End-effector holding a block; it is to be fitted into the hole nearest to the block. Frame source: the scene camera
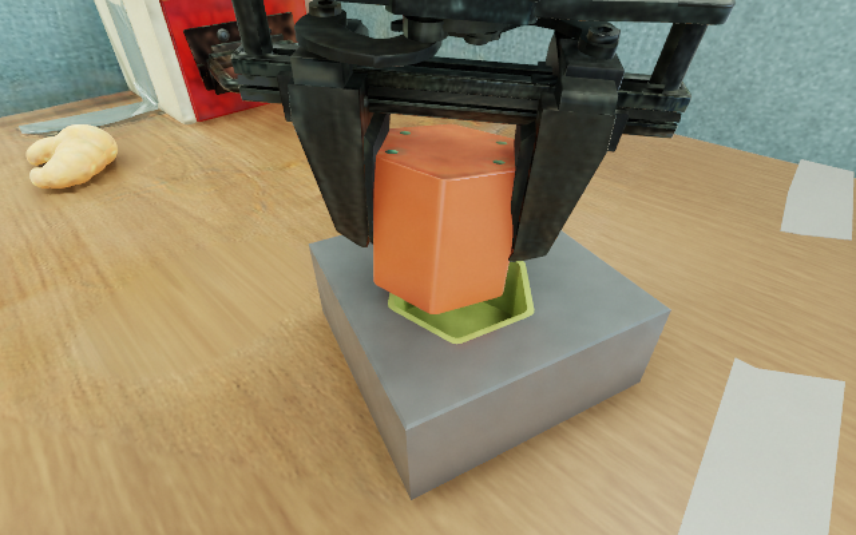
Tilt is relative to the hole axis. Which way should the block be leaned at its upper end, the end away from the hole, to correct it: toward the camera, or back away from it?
Toward the camera
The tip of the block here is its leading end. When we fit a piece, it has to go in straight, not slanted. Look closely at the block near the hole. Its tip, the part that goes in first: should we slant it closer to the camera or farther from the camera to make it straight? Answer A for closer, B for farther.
B
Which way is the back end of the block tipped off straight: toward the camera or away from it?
The back end is tipped away from the camera.
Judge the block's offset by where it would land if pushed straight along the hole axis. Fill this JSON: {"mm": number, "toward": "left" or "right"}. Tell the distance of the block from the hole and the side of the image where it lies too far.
{"mm": 6.6, "toward": "left"}
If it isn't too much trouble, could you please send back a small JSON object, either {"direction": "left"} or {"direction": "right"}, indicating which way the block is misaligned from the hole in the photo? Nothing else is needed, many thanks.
{"direction": "left"}
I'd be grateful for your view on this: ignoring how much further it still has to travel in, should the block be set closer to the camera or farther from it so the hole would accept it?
closer
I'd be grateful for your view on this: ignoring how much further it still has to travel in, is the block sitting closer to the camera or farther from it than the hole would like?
farther
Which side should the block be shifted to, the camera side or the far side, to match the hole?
The camera side, 1.8 mm.
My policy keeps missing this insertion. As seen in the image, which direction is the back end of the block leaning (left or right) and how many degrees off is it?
Right, 4 degrees
